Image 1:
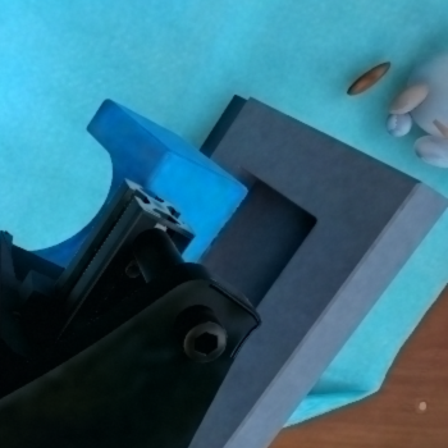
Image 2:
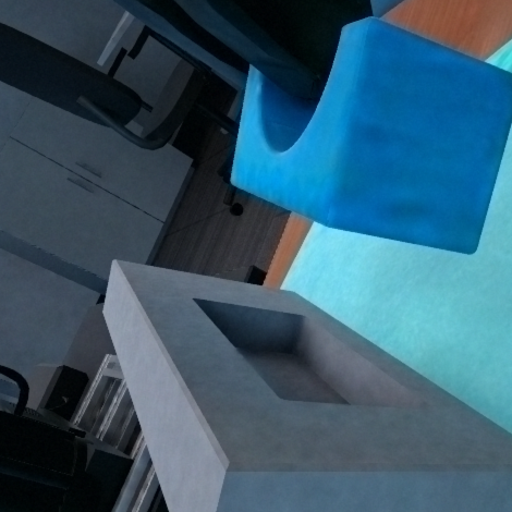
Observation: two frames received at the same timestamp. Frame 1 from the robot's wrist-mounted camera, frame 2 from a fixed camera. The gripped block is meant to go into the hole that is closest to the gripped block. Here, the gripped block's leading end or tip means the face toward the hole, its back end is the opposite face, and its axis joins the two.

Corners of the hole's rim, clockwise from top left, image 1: [237, 164], [319, 219], [190, 401], [134, 319]
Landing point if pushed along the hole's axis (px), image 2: [299, 347]

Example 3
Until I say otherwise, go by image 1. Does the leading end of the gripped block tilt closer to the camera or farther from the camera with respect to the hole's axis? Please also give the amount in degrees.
3° farther

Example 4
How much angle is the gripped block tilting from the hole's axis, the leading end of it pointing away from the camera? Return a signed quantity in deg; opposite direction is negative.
3
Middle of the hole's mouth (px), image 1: [215, 275]

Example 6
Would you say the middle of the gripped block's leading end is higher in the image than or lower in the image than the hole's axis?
Higher
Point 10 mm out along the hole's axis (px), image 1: [193, 267]
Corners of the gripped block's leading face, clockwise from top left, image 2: [228, 184], [338, 207], [477, 257], [325, 227]
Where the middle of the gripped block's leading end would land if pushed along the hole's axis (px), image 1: [215, 273]
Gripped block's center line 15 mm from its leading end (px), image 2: [350, 139]
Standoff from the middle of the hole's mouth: 28.5 mm

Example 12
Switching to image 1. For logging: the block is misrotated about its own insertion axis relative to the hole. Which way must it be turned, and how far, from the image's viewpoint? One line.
counterclockwise 2 degrees

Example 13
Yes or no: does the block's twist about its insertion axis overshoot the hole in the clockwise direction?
Yes
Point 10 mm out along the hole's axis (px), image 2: [308, 301]
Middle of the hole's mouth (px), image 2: [296, 345]
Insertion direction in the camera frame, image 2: [-0.26, 0.95, 0.18]

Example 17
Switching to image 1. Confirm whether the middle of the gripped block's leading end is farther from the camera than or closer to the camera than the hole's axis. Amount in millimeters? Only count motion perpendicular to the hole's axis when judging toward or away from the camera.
0.1 mm farther

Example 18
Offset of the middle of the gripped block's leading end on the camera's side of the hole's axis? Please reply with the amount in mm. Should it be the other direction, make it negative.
-0.1
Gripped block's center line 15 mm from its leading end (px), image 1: [109, 235]
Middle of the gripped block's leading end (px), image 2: [333, 215]
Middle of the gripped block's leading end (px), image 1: [147, 249]
